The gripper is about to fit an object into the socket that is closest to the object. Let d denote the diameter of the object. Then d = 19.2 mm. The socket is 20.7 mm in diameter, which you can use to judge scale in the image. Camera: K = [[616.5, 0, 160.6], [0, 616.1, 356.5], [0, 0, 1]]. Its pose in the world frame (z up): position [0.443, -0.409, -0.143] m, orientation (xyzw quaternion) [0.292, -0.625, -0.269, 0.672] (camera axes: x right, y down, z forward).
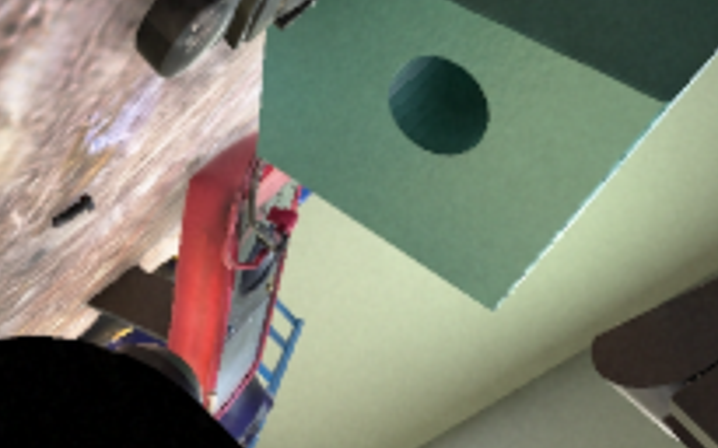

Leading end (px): (170, 373)
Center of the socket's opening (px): (435, 108)
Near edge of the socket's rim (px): (471, 73)
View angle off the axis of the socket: 46 degrees
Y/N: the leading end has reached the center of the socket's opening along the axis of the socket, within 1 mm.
No
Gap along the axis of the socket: 71.1 mm
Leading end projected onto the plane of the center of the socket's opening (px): (414, 135)
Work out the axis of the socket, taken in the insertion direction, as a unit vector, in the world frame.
[-0.18, -0.98, 0.00]
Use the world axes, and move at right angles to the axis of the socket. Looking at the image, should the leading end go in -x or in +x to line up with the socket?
+x
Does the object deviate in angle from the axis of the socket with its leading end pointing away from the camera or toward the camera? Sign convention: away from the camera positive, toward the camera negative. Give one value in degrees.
16
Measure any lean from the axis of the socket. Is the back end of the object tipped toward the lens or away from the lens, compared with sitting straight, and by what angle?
Toward the lens, 16°
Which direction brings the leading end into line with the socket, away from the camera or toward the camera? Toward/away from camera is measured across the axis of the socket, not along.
Toward
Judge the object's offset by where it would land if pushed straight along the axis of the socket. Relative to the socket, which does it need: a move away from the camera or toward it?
toward
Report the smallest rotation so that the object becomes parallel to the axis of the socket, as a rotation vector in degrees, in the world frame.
[-2, 0, 16]
